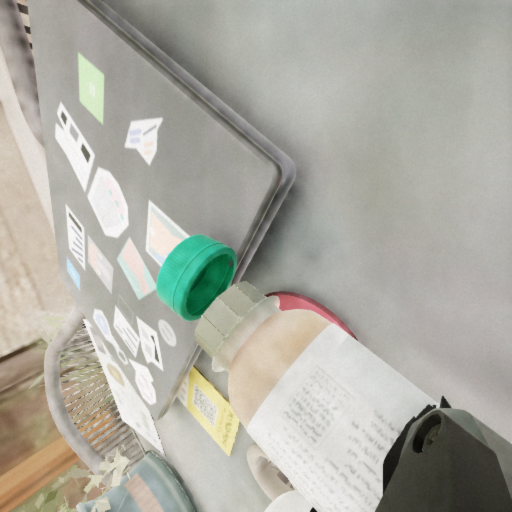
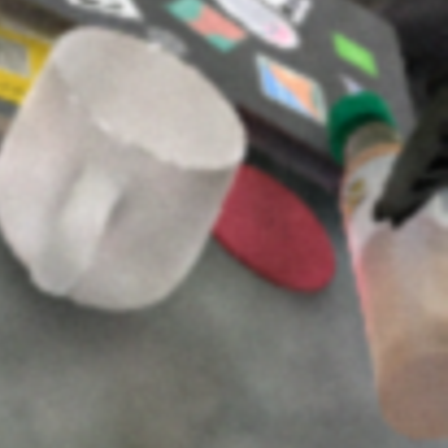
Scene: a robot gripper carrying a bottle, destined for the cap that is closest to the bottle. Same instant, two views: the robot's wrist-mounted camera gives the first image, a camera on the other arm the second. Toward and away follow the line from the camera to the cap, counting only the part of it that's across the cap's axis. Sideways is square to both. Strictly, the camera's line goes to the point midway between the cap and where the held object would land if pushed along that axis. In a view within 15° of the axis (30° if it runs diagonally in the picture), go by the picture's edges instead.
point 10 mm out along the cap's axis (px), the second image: (368, 156)
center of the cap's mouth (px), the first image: (211, 285)
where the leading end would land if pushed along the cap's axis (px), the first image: (200, 295)
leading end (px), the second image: (375, 151)
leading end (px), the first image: (224, 312)
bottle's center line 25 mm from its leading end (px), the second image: (384, 181)
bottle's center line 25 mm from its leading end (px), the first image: (265, 350)
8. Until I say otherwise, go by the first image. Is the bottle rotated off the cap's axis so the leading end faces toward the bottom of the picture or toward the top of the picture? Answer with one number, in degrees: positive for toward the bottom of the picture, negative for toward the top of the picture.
-8
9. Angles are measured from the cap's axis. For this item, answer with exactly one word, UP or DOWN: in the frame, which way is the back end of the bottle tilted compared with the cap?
DOWN
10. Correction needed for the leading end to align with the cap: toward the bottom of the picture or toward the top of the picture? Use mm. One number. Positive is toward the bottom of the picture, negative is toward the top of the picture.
-7.0
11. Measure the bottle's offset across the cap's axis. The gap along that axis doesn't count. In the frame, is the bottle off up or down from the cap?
down
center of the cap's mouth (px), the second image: (364, 142)
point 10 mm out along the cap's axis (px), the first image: (227, 295)
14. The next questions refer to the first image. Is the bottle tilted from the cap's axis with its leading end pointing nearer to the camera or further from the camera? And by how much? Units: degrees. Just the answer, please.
further, 1 deg
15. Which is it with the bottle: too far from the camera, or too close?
Too close to the camera, 4.0 mm.
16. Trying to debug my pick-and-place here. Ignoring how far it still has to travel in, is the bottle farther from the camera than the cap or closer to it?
Closer
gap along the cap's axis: 15.0 mm
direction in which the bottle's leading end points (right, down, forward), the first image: [-0.72, -0.56, 0.41]
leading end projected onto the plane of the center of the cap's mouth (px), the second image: (369, 131)
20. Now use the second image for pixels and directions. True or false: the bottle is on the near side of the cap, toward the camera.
True
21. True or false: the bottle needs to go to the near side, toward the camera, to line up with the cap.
False
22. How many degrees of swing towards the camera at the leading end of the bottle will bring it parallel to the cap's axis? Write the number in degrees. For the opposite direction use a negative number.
8
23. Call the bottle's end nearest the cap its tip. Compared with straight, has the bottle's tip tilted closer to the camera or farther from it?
Farther from the camera.
